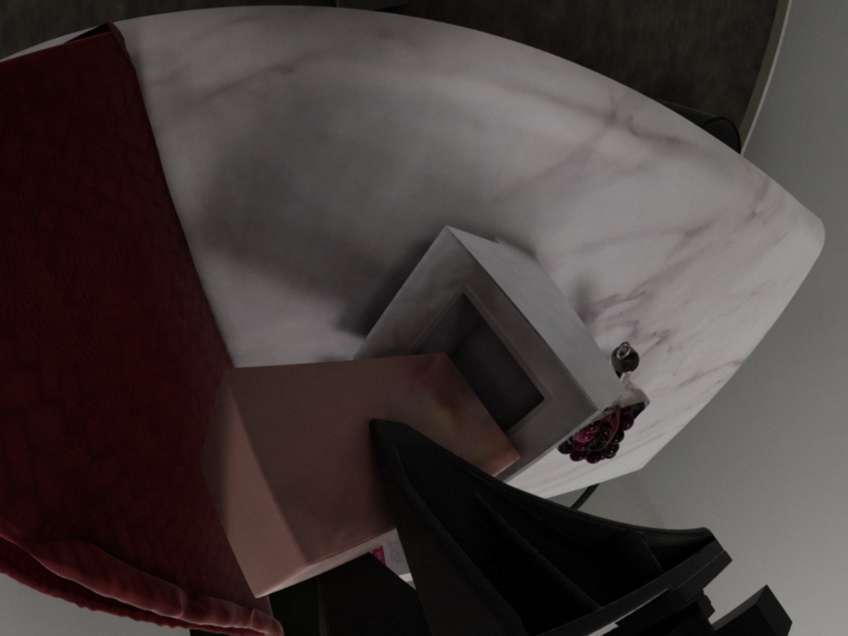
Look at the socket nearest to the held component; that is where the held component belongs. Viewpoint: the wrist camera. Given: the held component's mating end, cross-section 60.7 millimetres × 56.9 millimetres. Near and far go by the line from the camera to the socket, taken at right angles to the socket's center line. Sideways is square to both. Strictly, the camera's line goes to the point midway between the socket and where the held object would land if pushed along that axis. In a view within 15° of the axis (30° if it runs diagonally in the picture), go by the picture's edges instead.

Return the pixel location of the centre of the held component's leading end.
(441, 440)
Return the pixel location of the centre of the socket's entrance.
(456, 388)
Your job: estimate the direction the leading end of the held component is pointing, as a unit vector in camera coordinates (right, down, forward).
[0.66, 0.01, 0.75]
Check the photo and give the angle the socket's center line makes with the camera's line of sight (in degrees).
39 degrees
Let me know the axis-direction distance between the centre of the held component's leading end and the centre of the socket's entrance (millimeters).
1.0 mm
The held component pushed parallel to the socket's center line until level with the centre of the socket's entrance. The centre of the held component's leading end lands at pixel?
(443, 439)
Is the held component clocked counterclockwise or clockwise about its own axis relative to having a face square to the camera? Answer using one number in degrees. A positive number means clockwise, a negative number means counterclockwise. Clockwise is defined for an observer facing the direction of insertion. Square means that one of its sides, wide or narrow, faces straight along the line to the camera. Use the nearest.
-17
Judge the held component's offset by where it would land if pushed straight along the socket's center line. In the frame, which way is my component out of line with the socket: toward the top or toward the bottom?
bottom
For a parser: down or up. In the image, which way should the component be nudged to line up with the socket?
up
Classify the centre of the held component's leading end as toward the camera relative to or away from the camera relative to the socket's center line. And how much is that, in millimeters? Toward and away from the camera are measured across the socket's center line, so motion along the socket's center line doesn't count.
away, 15.5 mm
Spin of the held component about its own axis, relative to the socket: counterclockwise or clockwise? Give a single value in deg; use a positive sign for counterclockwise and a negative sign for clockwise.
+1
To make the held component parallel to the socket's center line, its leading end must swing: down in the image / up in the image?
down
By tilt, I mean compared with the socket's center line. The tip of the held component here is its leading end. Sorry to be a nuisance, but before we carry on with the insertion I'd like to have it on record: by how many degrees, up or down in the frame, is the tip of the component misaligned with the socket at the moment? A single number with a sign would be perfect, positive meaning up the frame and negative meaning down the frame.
+2°
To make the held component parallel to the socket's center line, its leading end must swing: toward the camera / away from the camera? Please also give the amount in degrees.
toward, 1 degree
